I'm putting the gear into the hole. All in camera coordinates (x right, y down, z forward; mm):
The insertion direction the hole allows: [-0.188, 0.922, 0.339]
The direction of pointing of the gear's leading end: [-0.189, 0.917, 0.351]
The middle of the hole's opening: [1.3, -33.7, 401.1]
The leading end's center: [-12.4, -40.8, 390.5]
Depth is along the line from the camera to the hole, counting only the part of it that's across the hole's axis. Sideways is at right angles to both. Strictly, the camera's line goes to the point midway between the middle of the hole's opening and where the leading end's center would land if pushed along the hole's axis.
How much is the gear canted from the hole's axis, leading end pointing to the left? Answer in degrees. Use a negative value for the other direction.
0

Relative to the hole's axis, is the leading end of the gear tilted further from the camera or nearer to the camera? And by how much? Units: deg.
1° further

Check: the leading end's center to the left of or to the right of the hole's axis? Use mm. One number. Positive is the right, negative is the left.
-15.1

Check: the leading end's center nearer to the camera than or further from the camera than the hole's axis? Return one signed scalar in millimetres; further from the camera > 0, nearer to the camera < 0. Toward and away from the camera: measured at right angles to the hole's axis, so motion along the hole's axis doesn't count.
-8.0
